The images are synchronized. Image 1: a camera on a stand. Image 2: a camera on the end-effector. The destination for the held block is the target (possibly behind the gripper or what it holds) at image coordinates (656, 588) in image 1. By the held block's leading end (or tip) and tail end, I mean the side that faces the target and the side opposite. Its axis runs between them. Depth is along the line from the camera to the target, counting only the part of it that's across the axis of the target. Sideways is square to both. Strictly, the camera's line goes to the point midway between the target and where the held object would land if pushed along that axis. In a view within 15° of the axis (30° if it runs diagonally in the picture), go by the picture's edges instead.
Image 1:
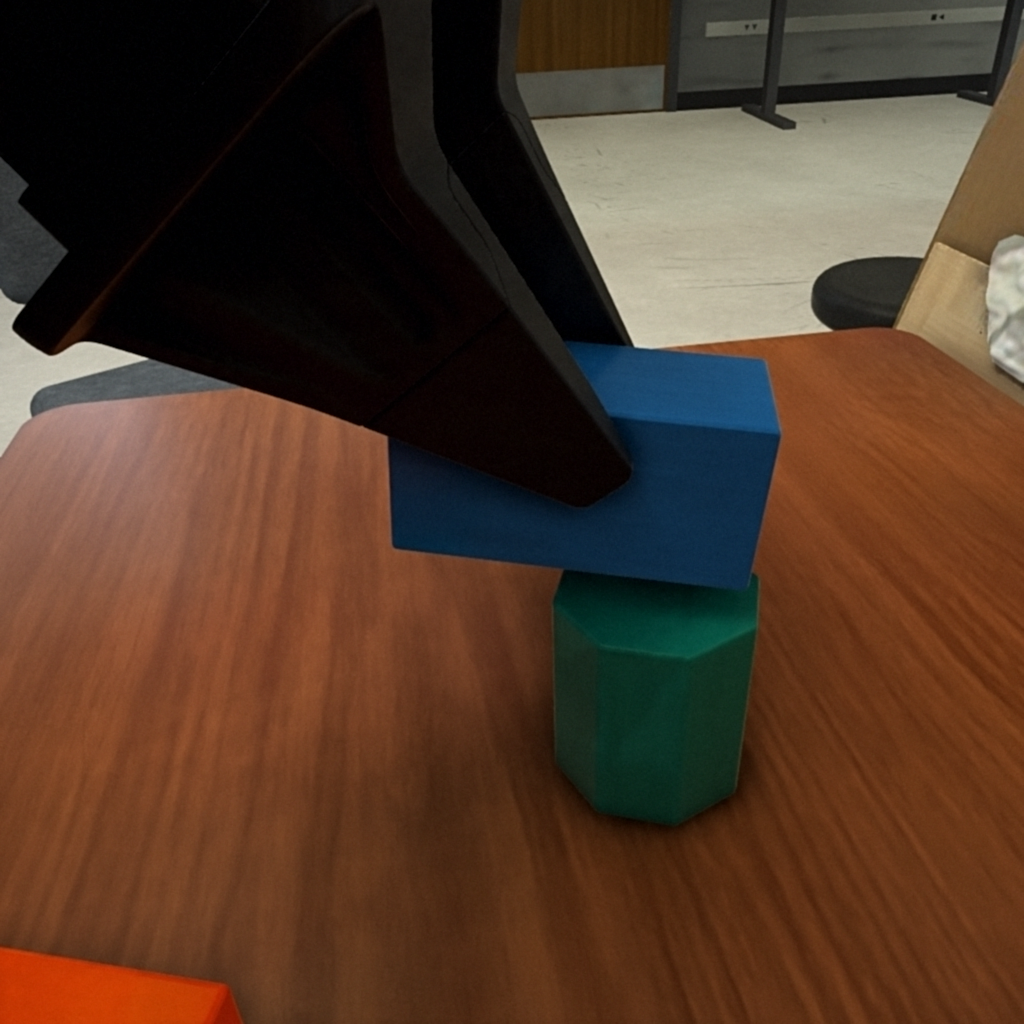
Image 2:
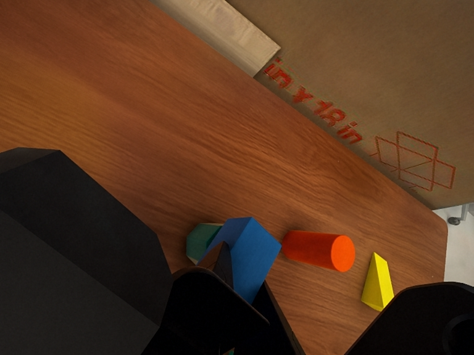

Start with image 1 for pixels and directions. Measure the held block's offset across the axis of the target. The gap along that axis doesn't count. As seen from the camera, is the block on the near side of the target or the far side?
far

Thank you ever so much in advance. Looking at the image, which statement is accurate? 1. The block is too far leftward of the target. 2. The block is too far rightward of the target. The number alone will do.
1

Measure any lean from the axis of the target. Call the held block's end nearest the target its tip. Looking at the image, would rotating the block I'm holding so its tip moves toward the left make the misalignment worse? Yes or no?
Yes

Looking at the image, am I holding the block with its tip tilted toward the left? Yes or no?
Yes
